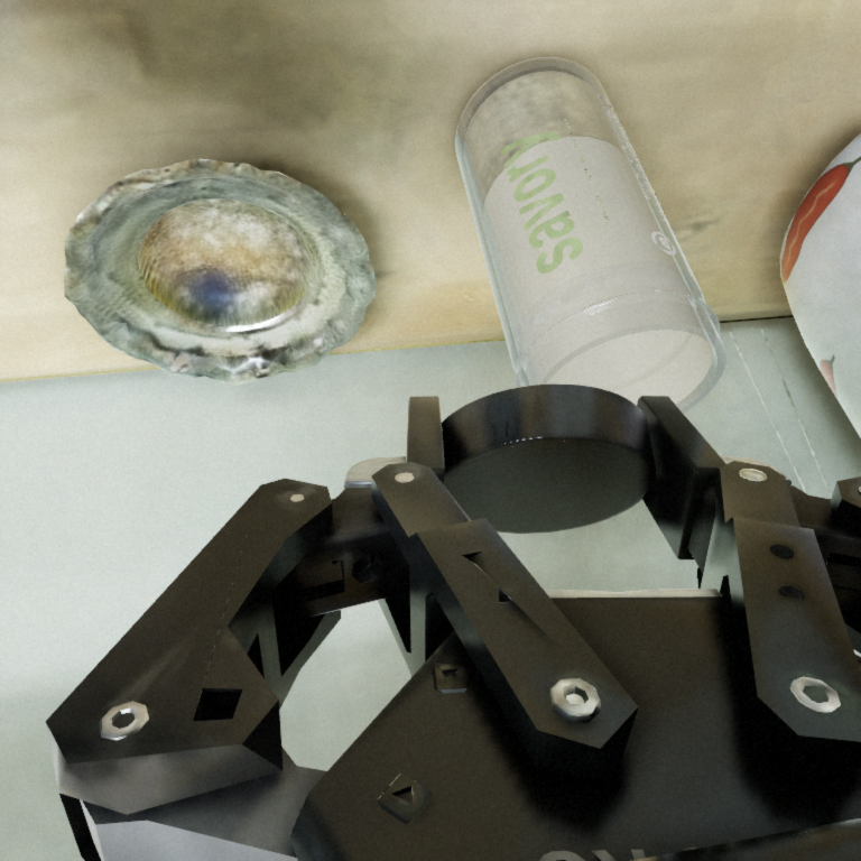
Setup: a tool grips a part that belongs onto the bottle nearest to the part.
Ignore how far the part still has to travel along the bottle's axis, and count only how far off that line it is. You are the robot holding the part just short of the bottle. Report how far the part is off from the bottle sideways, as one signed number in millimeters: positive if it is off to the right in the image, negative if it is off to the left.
-22.9 mm
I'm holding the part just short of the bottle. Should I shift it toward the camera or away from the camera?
I should shift it toward the camera.
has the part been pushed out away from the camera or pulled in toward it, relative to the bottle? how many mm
pushed out away from the camera, 2.7 mm
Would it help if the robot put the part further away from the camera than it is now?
No
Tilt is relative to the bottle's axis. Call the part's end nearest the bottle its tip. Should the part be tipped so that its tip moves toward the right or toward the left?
Its tip should move toward the left.
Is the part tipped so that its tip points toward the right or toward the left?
Its tip points toward the right.
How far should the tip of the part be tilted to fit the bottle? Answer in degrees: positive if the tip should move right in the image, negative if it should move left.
-7°
